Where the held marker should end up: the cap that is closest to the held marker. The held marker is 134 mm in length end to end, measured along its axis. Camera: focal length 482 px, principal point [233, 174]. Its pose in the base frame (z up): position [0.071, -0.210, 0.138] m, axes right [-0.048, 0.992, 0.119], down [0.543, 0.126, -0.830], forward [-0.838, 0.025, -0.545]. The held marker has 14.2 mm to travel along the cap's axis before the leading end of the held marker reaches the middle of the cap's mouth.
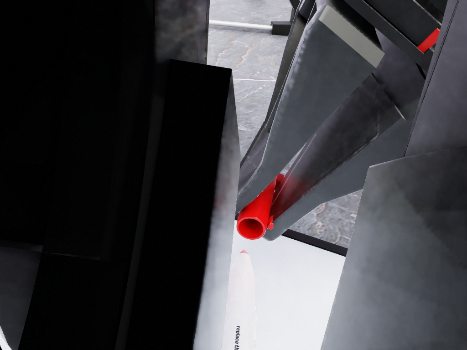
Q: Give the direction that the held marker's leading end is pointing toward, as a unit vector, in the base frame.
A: [-0.98, 0.05, -0.19]
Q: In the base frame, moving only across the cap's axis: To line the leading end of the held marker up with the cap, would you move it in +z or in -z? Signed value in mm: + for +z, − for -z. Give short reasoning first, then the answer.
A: Move right ≈ 0.4 mm, along [0.13, 0.99, -0.04]
Move away from the camera ≈ 1.7 mm, along [-0.02, -0.04, -1.00]
z: 0.4 × -0.04 + 1.7 × -1.0 = -1.7 mm
Answer: -1.7
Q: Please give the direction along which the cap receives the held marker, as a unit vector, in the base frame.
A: [-0.99, 0.13, 0.02]
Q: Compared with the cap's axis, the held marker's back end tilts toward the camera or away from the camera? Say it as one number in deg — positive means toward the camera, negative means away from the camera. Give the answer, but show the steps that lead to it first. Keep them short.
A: If it were straight, the held marker would be seen about 43° from end-on
It's seen about 31° from end-on
Its back end leans 43 - 31 = 12° toward the camera, so its leading end points away from the camera
Answer: +12
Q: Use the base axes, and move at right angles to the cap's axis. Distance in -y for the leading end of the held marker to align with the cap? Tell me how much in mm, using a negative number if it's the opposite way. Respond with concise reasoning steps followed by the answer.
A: Move right ≈ 0.4 mm, along [0.13, 0.99, -0.04]
Move away from the camera ≈ 1.7 mm, along [-0.02, -0.04, -1.00]
y: 0.4 × 0.99 + 1.7 × -0.04 = 0.3 mm
Answer: -0.3
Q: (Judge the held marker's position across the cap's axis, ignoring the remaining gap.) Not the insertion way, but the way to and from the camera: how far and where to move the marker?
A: 1.7 mm farther from the camera
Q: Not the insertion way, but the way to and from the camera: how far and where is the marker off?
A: 1.7 mm too close to the camera
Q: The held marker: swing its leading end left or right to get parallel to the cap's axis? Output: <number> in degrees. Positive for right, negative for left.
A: +4
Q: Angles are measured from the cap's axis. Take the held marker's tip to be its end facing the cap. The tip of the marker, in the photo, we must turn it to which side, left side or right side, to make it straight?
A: right
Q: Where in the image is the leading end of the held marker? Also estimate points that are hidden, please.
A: [244, 251]
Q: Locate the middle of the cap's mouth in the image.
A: [250, 228]
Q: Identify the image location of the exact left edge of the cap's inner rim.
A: [238, 225]
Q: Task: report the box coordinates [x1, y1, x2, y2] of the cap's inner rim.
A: [238, 218, 263, 238]
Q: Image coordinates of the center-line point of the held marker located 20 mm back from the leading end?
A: [240, 287]
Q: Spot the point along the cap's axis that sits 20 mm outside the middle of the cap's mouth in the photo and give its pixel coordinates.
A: [241, 268]
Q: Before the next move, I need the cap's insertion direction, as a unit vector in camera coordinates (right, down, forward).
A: [0.18, -0.54, 0.83]
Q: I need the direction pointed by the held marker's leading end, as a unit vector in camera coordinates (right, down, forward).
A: [0.07, -0.37, 0.93]
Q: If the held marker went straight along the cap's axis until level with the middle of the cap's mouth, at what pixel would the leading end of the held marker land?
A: [250, 224]
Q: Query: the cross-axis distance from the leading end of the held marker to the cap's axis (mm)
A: 1.8
